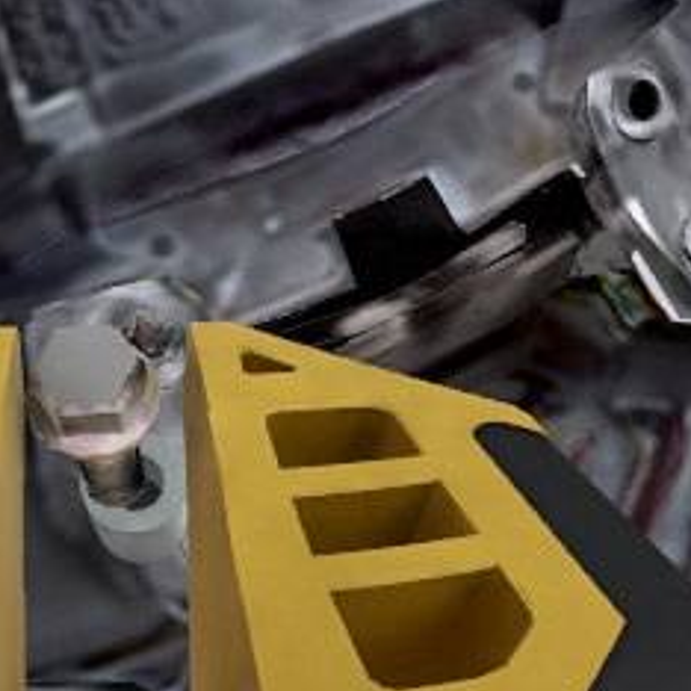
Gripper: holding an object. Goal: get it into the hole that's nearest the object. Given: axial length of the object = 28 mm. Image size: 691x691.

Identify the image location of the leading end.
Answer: [116, 484]

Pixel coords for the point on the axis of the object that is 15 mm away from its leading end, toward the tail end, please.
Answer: [102, 428]

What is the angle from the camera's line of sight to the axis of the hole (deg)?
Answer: 13 degrees

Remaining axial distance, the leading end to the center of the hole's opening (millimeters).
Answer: Can't tell exactly when looking along the axis: probably 14 to 28 mm. A look from the side would help.

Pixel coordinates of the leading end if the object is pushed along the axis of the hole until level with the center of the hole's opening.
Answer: [124, 514]

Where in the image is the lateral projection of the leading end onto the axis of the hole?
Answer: [127, 445]

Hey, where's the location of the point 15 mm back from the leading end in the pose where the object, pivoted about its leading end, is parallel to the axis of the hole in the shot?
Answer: [107, 454]

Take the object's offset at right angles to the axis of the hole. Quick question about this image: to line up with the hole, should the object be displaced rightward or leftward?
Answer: It should be displaced rightward.

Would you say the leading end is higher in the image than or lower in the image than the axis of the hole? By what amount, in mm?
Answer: Lower, 4.9 mm

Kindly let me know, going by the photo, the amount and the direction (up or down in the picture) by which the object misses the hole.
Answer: Down, 4.9 mm

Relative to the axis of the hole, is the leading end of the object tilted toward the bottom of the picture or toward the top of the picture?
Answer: Down

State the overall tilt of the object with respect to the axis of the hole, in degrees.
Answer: 12 degrees
